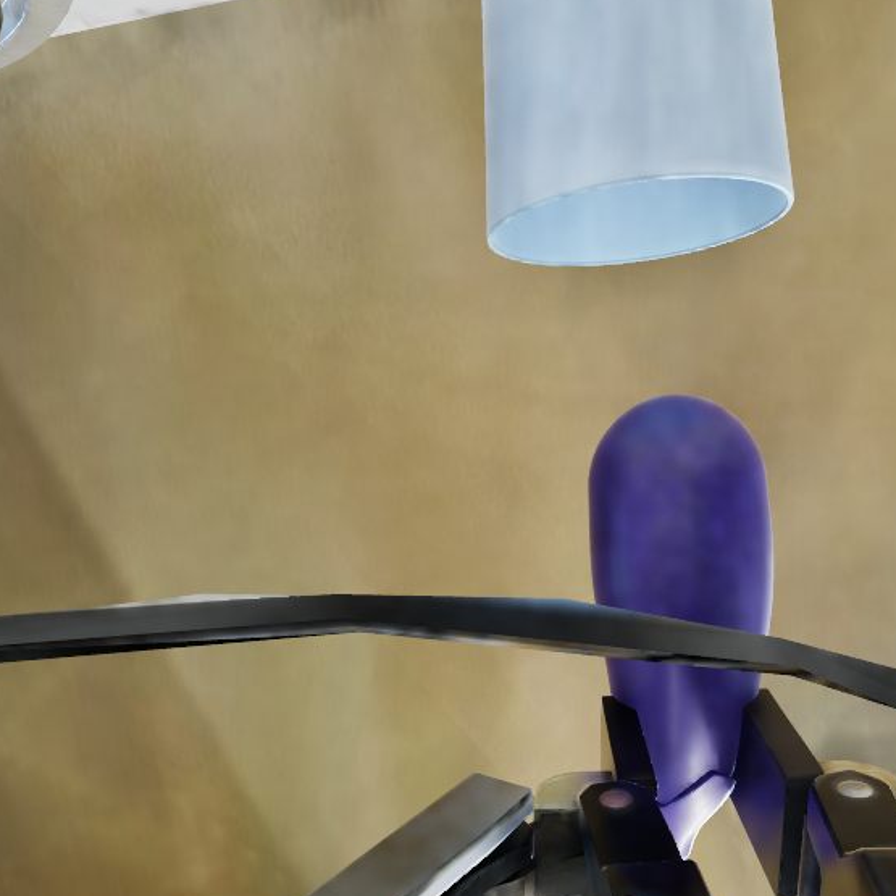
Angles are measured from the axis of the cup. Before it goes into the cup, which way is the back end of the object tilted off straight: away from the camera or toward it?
The back end is tilted 4° away from the camera.

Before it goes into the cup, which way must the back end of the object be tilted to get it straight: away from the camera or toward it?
The back end must be tilted 4° toward the camera.

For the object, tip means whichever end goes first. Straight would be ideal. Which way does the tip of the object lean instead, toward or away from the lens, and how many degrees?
Toward the lens, 4°

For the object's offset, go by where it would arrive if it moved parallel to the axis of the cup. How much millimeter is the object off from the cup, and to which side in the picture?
3.5 mm to the right

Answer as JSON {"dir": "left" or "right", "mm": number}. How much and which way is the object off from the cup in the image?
{"dir": "right", "mm": 3.5}

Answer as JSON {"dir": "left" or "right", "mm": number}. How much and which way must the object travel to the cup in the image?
{"dir": "left", "mm": 3.5}
